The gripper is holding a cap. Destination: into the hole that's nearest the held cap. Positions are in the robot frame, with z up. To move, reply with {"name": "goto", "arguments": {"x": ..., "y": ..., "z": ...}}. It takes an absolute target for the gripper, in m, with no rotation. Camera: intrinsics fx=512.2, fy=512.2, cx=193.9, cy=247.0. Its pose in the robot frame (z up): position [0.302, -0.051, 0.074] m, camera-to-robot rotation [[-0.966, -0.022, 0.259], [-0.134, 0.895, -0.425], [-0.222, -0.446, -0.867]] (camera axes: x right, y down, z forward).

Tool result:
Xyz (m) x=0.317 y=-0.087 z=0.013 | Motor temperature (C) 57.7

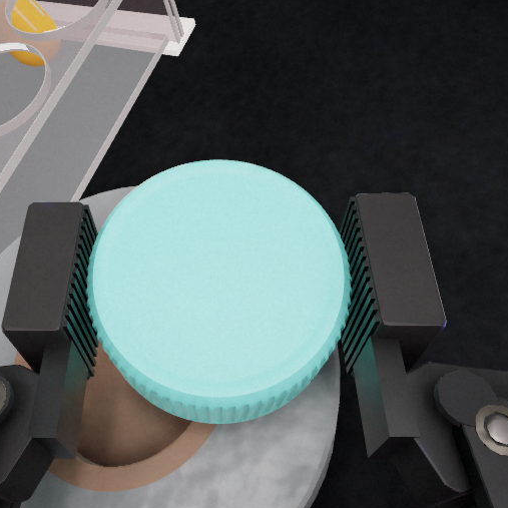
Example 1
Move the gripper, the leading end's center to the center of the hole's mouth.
{"name": "goto", "arguments": {"x": 0.338, "y": -0.081, "z": -0.004}}

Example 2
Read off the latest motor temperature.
57.7 C
